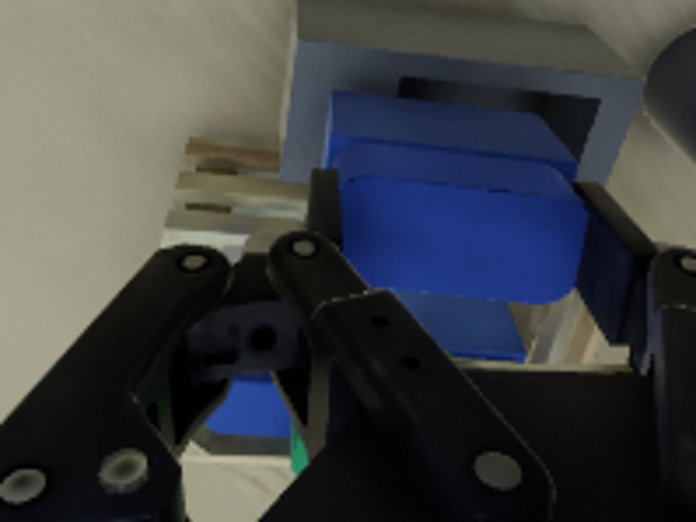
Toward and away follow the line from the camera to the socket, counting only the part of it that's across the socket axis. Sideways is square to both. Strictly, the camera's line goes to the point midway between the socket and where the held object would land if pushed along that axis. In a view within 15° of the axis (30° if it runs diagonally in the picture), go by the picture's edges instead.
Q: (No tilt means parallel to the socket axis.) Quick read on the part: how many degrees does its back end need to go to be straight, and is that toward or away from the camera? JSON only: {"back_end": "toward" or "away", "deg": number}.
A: {"back_end": "away", "deg": 8.6}
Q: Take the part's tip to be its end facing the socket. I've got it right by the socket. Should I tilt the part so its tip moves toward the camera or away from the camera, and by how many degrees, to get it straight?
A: Tip toward the camera, 8.6°
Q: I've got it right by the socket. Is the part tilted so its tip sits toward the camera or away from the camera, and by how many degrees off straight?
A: Tip away from the camera, 8.6°
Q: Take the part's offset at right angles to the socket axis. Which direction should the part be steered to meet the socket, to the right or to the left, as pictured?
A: It should be steered to the right.
